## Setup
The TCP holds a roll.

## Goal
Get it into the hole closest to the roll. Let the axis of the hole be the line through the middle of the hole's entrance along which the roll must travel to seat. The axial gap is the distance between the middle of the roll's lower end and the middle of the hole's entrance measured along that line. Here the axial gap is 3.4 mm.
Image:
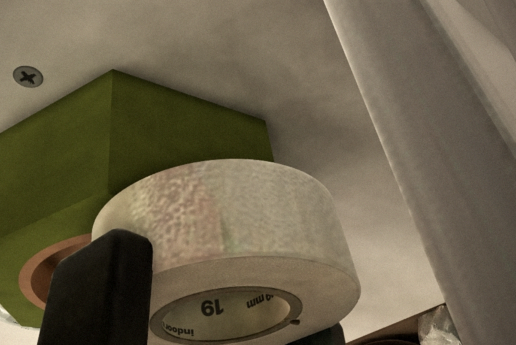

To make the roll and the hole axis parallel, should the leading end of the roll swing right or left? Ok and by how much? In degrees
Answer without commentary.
1 deg right

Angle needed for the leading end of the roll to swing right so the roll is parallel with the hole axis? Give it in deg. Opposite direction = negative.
+1

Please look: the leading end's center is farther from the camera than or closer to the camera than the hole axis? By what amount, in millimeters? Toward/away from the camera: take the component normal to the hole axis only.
32.7 mm closer

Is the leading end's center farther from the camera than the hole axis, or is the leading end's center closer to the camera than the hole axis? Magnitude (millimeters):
32.7 mm closer
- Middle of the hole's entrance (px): (137, 285)
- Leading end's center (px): (215, 233)
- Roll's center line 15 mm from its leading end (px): (223, 296)
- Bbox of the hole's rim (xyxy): [30, 234, 238, 321]
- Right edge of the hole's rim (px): (237, 278)
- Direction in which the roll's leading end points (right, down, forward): [-0.11, -0.79, 0.60]
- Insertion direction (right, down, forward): [-0.09, -0.80, 0.60]
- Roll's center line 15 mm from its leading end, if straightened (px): (222, 296)
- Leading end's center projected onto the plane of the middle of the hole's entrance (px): (213, 220)
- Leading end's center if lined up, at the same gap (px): (137, 296)
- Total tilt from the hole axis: 1 deg
